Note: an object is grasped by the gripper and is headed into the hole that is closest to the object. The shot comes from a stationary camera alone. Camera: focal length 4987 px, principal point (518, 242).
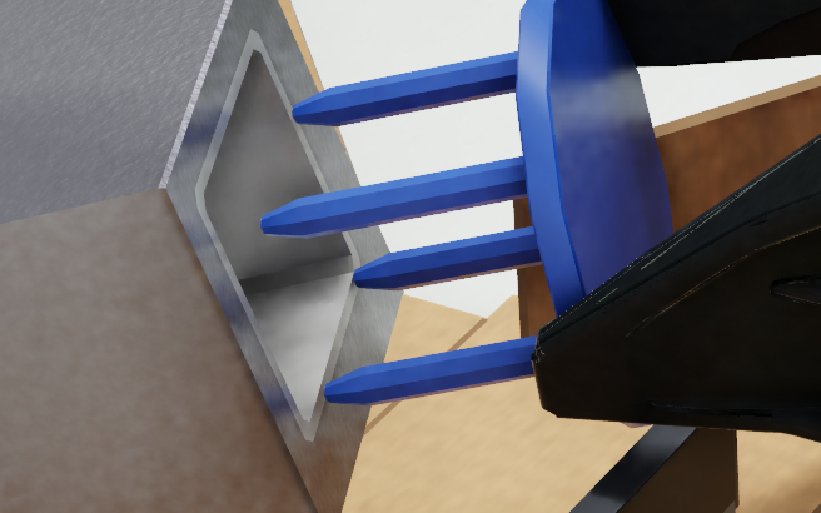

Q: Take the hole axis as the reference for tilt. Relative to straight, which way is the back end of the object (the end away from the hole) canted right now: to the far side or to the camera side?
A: Far side
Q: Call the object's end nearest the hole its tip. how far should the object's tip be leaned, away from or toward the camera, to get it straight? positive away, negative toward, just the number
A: +3°
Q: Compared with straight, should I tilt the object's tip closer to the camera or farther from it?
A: Farther from the camera.
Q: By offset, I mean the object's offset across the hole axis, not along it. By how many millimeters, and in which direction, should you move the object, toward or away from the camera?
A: 3.8 mm toward the camera
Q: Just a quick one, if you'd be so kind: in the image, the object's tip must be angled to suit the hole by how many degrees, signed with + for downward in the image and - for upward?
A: +2°
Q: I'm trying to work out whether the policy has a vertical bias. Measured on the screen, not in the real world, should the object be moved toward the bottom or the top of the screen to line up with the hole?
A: Top
